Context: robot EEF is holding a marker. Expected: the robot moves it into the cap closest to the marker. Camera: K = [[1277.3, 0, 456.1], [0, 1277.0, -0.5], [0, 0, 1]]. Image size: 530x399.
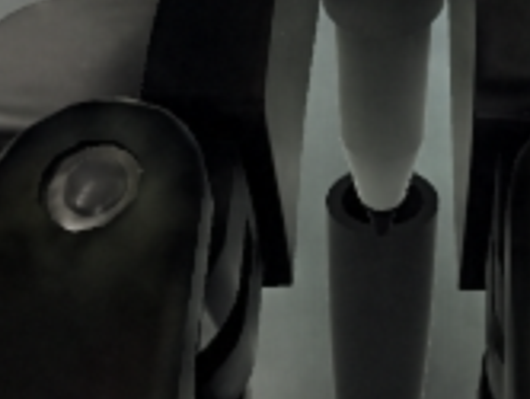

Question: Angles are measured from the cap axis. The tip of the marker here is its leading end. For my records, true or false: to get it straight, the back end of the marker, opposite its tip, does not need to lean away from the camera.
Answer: False
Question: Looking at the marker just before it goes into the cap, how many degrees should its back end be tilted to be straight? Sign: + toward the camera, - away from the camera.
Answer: -15°
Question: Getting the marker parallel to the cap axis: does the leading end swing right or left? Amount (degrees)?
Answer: 0°
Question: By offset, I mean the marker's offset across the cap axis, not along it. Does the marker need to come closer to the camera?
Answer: No.
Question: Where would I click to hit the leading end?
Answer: (381, 233)
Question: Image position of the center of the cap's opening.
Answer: (382, 200)
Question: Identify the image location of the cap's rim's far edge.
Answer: (383, 175)
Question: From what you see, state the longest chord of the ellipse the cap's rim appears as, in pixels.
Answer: 82
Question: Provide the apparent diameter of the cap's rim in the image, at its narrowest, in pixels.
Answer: 50
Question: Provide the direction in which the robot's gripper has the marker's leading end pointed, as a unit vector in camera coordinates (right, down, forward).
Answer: [-0.04, 0.72, 0.69]
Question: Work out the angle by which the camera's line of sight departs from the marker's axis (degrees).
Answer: 36
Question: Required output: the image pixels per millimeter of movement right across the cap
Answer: 8.8
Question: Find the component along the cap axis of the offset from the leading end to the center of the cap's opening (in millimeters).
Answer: 3.0
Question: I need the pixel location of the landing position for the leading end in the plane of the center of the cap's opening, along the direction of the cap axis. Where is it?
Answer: (381, 255)
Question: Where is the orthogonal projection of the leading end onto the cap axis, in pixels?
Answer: (382, 178)
